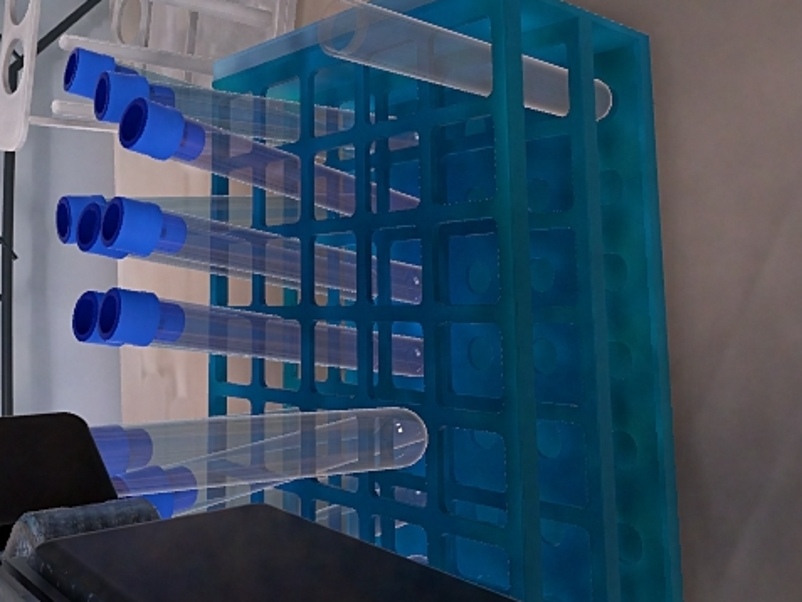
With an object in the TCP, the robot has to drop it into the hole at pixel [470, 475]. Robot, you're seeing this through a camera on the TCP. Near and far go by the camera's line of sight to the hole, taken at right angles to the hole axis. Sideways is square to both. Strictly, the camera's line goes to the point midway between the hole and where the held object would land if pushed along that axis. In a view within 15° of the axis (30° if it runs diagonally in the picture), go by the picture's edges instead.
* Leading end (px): [420, 435]
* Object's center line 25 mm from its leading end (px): [319, 443]
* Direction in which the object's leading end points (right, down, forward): [0.85, 0.09, 0.51]
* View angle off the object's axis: 50°
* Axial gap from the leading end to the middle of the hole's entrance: 12.9 mm
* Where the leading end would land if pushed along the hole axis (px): [460, 429]
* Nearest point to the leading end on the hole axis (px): [429, 483]
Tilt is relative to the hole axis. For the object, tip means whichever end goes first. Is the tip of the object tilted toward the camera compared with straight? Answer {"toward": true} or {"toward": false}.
{"toward": true}
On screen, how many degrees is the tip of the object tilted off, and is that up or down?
3°, down
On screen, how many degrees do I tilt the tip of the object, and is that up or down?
3°, up
